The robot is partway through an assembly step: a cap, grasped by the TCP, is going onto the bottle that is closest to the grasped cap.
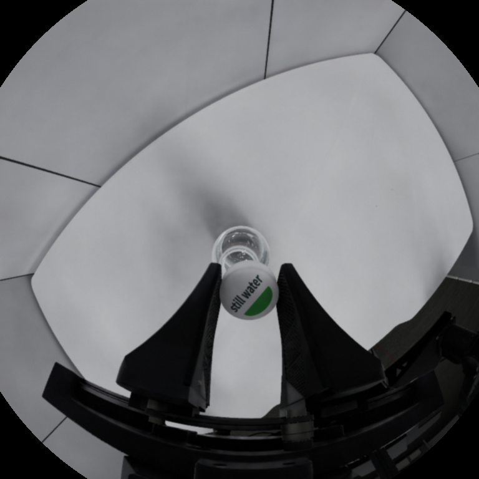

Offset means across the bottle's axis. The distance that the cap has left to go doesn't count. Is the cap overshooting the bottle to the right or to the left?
right

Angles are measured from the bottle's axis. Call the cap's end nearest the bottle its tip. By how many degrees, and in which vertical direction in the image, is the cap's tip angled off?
8° up

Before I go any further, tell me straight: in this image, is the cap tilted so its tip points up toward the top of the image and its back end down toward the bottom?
Yes

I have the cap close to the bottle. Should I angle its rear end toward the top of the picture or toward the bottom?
Top

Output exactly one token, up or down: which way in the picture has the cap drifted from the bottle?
down
